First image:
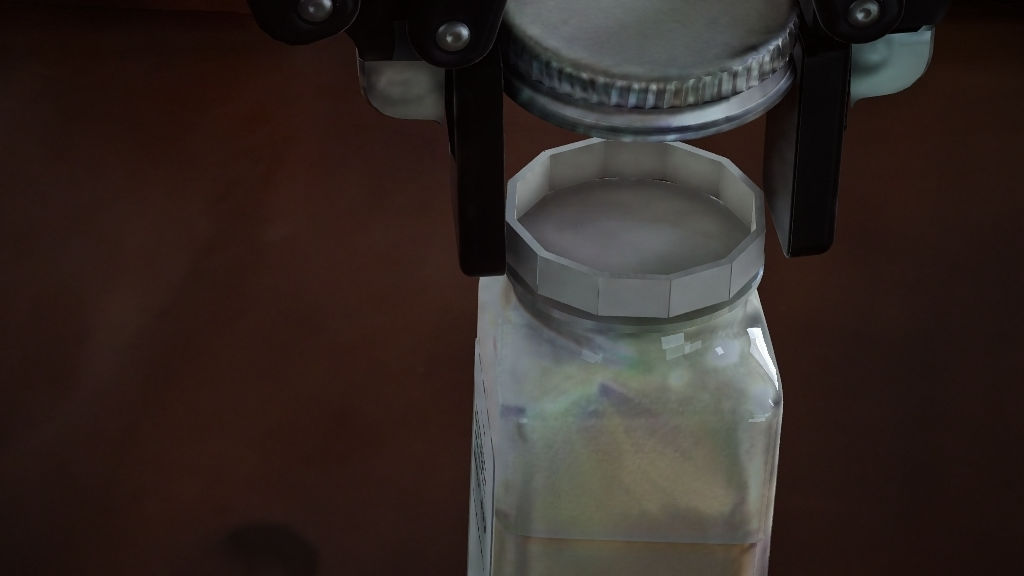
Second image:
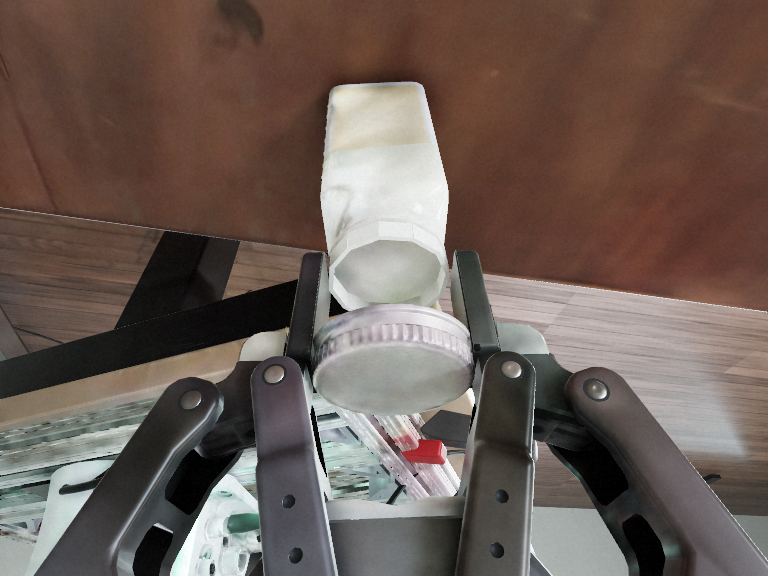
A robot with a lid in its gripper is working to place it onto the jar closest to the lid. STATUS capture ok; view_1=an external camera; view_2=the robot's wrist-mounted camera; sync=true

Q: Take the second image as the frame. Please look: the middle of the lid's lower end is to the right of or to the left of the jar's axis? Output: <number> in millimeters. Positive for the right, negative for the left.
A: -0.3
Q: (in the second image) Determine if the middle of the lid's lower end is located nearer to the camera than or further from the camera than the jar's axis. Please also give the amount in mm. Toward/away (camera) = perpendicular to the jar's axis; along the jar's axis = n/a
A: 0.2 mm further
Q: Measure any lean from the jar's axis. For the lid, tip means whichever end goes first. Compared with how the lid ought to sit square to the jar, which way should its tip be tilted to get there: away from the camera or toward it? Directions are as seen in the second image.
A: Away from the camera
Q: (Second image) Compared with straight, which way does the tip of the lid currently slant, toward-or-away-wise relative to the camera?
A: Toward the camera
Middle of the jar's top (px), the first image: (635, 205)
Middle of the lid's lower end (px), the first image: (641, 51)
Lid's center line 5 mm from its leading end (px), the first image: (643, 21)
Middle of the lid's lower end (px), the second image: (391, 350)
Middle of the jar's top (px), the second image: (388, 282)
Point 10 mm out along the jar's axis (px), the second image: (390, 306)
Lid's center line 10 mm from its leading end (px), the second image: (393, 383)
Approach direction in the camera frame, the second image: [-0.04, -0.73, 0.68]
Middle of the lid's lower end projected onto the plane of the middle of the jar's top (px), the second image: (387, 282)
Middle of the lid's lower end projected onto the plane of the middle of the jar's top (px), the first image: (633, 205)
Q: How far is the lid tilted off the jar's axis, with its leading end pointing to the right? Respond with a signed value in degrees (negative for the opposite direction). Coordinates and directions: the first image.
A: 0
